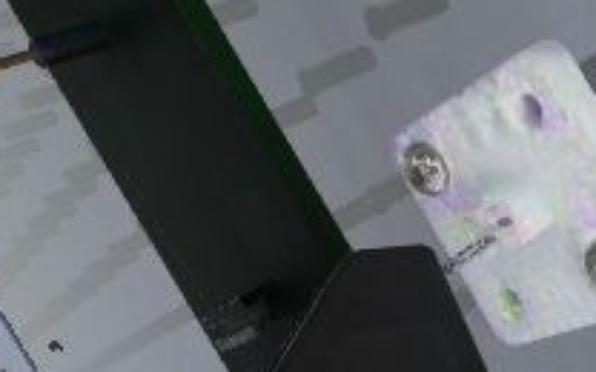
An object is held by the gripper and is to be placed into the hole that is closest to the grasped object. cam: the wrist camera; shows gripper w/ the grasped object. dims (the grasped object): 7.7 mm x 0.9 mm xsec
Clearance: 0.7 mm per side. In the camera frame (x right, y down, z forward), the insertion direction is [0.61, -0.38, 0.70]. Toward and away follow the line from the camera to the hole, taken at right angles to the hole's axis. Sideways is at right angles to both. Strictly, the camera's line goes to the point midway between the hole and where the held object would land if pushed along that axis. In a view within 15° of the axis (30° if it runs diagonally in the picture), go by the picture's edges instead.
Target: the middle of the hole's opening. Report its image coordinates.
(491, 231)

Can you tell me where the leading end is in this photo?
(490, 238)

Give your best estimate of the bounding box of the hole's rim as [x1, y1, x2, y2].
[467, 215, 516, 247]

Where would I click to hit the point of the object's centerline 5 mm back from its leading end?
(467, 254)

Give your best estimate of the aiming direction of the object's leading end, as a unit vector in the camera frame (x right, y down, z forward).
[0.61, -0.37, 0.70]

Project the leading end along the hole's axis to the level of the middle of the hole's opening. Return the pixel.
(494, 235)

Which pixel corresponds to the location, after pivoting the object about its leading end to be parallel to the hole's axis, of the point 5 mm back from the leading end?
(467, 254)

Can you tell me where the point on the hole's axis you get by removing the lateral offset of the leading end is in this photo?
(487, 234)

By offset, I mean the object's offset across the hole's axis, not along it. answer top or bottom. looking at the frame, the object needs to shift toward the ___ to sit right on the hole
top

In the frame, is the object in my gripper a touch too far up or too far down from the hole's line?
down

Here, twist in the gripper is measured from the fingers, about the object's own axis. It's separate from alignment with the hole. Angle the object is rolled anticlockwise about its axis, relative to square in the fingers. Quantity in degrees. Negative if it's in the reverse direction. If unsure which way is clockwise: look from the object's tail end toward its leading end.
-17

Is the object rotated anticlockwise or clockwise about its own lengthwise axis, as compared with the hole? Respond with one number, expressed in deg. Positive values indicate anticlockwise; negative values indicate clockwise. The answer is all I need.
-3
